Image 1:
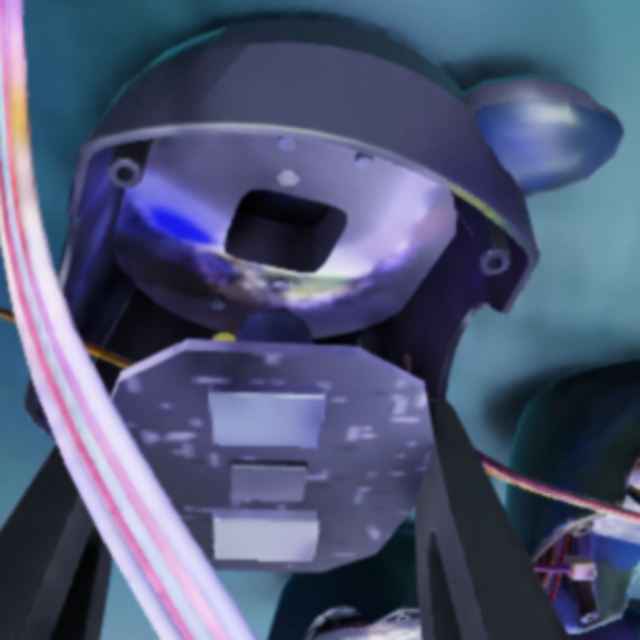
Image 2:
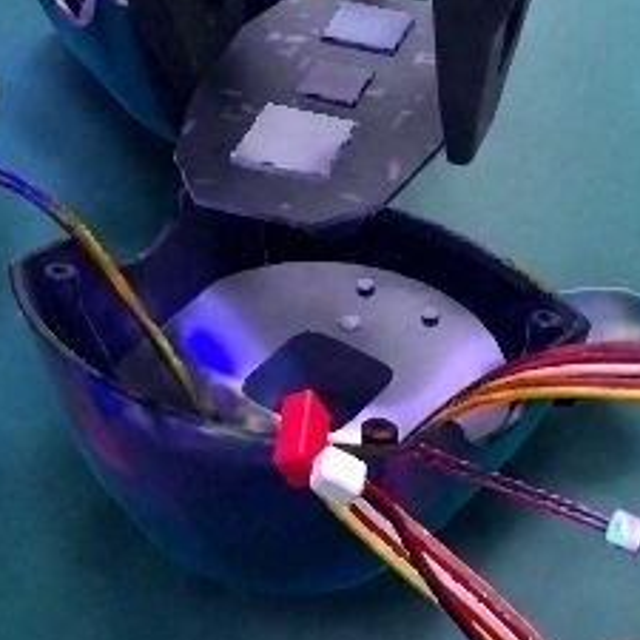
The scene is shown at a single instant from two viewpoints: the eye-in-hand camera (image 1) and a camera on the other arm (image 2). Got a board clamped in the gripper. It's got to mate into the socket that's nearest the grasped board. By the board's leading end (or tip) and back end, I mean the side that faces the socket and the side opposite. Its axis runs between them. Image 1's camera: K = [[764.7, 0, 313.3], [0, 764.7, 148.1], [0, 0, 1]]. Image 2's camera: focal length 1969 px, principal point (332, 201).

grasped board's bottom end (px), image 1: (274, 327)
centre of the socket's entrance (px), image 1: (284, 233)
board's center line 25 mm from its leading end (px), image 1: (267, 486)
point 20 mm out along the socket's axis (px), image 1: (279, 320)
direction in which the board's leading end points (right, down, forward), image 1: [0.00, -0.68, 0.74]
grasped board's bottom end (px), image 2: (329, 220)
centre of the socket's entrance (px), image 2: (317, 380)
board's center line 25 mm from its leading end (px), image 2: (329, 95)
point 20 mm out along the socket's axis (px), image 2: (315, 289)
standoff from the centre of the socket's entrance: 28 mm
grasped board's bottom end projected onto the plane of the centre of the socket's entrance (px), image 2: (331, 347)
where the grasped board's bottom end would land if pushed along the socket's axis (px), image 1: (281, 200)
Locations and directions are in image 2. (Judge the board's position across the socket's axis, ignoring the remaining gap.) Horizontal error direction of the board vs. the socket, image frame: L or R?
R
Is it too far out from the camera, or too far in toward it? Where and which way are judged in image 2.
Too far out from the camera, 9 mm.
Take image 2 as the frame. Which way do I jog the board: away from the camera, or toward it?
toward
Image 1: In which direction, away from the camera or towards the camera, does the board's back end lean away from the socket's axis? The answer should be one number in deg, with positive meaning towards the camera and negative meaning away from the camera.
0
